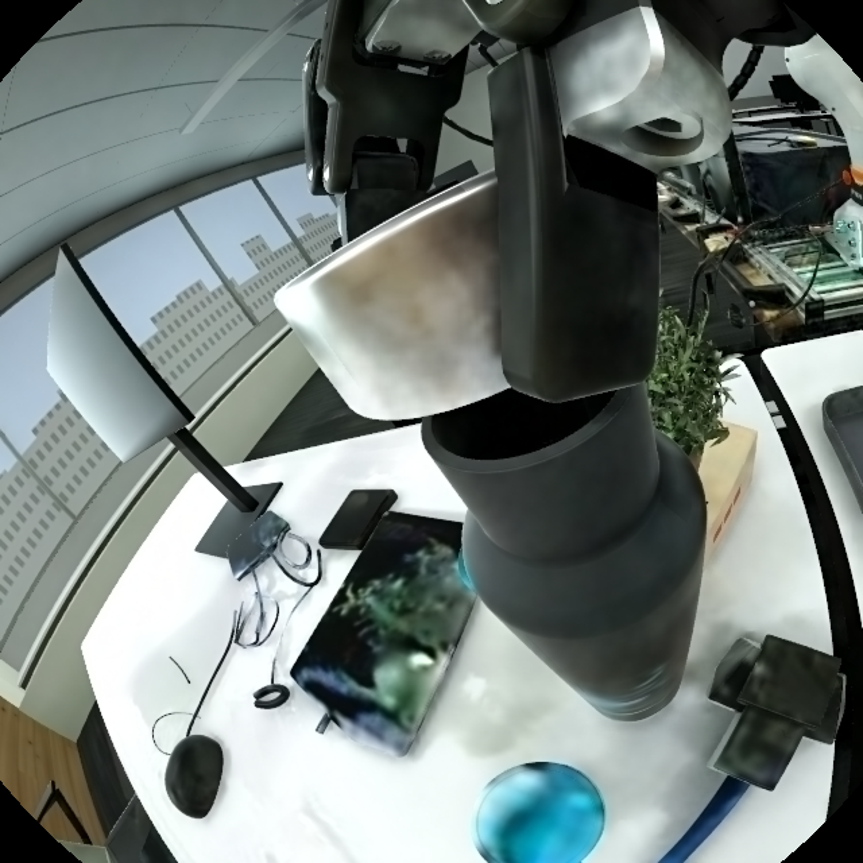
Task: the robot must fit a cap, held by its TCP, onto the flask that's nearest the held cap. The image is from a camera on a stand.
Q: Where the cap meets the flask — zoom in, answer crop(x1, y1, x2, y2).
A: crop(250, 40, 730, 520)
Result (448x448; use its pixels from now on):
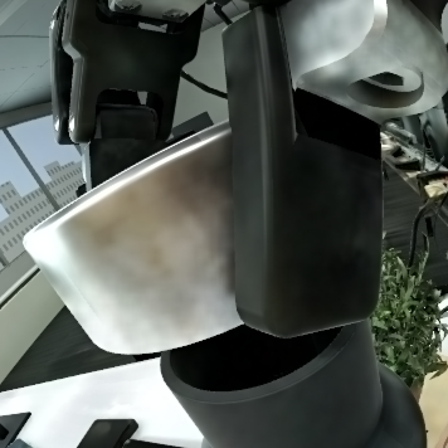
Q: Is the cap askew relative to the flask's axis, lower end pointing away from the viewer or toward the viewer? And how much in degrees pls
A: 0°
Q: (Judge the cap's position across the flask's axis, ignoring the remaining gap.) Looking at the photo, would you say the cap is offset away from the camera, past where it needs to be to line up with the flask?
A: No
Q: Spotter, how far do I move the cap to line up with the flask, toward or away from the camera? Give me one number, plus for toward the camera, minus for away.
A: -0.8 mm
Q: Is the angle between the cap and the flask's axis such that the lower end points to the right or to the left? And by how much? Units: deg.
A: Left, 1°
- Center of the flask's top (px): [254, 318]
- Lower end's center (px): [213, 259]
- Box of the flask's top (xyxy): [159, 261, 363, 403]
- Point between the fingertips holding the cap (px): [195, 310]
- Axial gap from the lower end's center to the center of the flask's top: 16.7 mm
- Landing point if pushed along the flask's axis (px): [246, 325]
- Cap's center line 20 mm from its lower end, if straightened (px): [163, 169]
